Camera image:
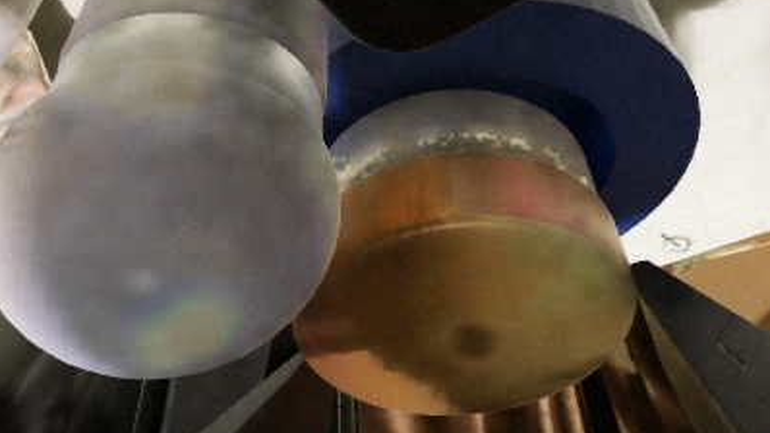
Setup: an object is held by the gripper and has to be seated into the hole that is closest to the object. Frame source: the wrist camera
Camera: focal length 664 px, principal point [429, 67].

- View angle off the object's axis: 47 deg
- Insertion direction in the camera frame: [-0.10, -0.68, 0.73]
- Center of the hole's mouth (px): [480, 176]
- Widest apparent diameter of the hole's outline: 275 px
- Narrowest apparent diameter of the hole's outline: 167 px
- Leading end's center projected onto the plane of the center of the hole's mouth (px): [448, 171]
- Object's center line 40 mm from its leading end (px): [467, 339]
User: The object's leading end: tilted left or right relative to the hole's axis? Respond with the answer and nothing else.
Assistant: Right
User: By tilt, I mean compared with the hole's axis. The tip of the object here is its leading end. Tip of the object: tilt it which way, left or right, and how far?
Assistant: 2° to the left
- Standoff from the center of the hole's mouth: 6.8 mm
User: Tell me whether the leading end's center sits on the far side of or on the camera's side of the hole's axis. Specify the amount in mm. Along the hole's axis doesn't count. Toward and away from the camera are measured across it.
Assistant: Camera's side, 4.4 mm
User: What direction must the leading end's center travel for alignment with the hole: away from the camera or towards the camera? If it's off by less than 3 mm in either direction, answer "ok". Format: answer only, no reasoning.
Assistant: Away
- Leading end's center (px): [452, 193]
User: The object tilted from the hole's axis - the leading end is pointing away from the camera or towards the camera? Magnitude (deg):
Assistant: Away, 7 deg
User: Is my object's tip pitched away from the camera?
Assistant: Yes.
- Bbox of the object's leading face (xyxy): [316, 86, 586, 276]
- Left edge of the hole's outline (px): [347, 199]
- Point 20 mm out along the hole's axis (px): [493, 242]
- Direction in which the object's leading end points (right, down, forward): [-0.05, -0.59, 0.81]
